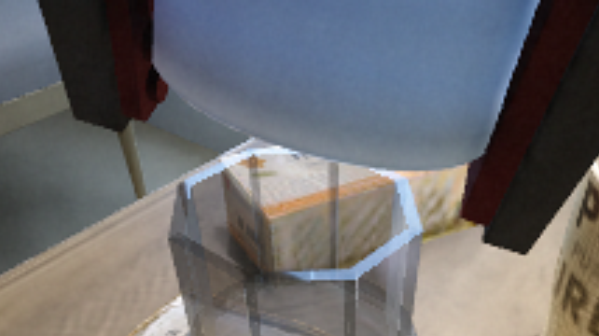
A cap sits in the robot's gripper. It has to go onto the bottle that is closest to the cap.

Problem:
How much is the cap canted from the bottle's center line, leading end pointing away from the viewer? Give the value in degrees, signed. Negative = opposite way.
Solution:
-6
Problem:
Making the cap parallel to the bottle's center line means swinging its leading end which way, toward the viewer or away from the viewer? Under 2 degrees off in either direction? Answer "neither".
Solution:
away
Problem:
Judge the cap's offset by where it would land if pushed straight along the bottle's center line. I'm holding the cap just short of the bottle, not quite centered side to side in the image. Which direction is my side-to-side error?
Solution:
Rightward.
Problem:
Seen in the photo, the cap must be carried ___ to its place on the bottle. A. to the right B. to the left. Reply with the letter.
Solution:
B
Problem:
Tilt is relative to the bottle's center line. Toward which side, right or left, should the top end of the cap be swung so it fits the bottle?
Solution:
left
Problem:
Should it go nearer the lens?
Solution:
Yes
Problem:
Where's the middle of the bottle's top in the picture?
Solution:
x=296, y=206
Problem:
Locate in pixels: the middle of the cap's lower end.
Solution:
x=327, y=102
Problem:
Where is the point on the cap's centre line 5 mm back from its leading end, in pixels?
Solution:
x=338, y=45
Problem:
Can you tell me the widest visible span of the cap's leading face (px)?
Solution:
343 px
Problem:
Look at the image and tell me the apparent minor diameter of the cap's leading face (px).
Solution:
106 px
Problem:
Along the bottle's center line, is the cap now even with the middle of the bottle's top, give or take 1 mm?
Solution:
no
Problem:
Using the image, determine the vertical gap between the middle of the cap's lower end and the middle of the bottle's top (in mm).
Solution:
9.0 mm
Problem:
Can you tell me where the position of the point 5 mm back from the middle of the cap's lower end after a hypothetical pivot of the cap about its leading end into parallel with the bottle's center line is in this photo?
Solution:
x=326, y=45
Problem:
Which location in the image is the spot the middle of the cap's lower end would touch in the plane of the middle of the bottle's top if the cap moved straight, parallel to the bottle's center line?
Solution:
x=327, y=188
